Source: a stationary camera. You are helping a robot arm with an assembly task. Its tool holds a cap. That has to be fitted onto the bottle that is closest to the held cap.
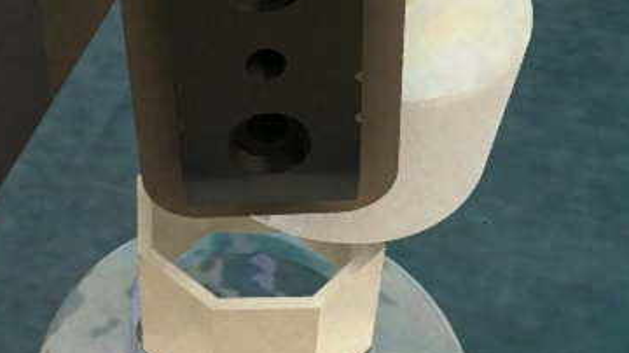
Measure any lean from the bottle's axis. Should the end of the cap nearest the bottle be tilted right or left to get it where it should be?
right
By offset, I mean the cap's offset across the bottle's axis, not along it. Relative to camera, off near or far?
Far
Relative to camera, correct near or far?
Near
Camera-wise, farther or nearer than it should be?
Farther
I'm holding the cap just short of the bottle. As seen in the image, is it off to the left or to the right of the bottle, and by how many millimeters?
To the right, 7 mm
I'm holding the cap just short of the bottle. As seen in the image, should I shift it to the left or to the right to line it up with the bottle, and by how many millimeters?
To the left, 7 mm
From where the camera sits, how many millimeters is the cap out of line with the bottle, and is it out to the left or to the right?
7 mm, to the right
